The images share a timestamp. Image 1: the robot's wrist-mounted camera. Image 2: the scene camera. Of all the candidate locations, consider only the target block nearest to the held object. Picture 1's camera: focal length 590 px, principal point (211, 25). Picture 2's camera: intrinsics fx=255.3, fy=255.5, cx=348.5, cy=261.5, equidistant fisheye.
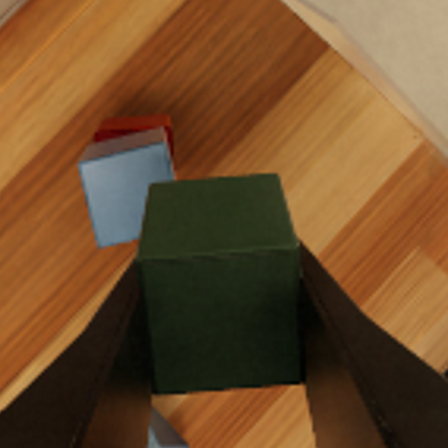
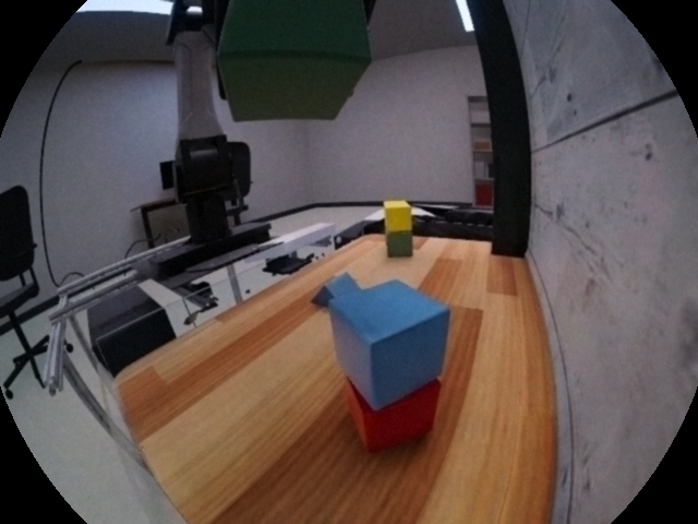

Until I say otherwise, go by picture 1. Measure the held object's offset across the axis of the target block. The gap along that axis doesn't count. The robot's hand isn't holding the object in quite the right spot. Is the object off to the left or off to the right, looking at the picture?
It's off to the right.

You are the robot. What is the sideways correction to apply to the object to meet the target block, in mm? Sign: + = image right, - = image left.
-22.6 mm

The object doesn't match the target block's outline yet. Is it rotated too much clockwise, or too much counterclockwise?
It's rotated too much clockwise.

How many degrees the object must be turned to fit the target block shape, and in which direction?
8° counterclockwise

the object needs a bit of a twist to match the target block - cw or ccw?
ccw

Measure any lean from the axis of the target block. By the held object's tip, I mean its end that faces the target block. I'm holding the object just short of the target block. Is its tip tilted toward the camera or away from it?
Toward the camera.

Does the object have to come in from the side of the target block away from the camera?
No

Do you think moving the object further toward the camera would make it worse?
Yes

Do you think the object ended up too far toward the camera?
Yes

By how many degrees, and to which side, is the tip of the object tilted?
5° to the right
